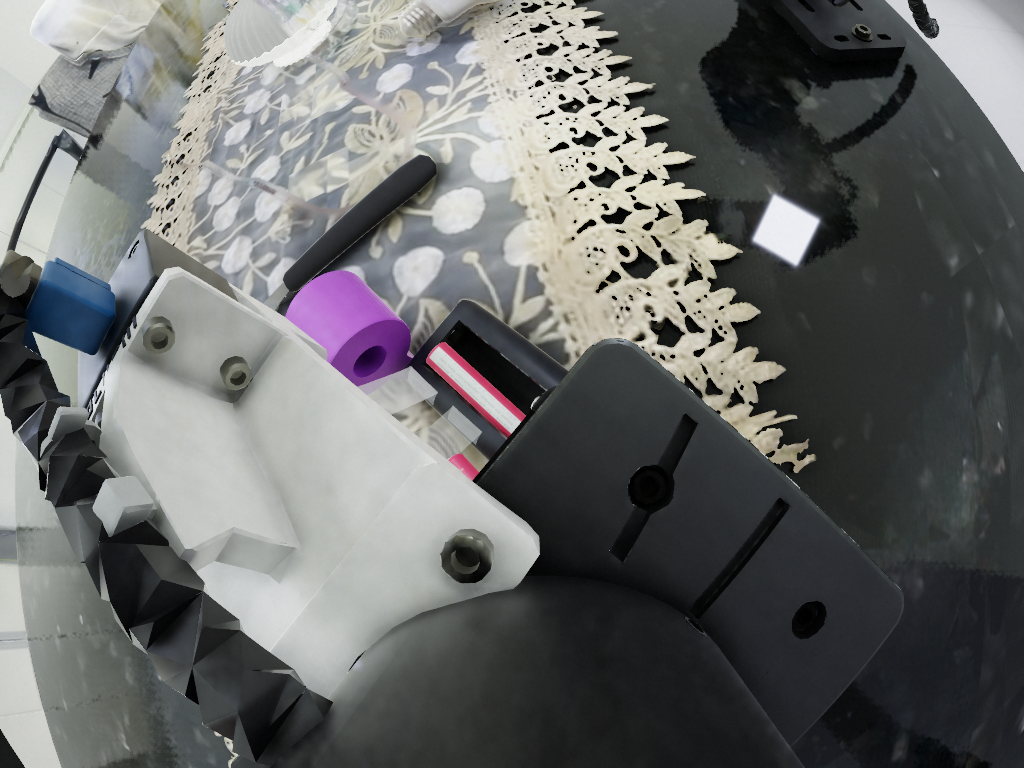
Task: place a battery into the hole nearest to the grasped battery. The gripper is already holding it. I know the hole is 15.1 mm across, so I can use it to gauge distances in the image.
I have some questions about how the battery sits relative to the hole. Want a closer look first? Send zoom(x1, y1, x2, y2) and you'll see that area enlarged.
zoom(350, 310, 540, 500)
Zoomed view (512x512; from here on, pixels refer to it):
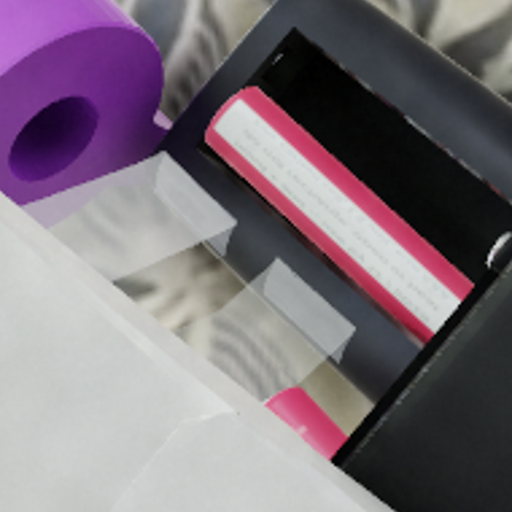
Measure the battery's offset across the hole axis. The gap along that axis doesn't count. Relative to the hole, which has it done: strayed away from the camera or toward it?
away
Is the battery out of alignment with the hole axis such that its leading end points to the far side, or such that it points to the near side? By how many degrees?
0°
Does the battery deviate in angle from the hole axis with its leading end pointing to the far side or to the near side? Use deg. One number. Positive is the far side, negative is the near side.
0
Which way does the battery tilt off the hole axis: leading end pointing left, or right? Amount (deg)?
0°
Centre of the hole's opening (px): (54, 139)
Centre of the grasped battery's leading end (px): (265, 406)
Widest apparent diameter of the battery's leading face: 77 px
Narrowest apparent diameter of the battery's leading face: 25 px
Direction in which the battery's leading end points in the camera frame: [-0.68, -0.65, 0.34]
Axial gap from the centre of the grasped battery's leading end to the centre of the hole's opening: 47.0 mm
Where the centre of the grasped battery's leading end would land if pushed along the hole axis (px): (56, 175)
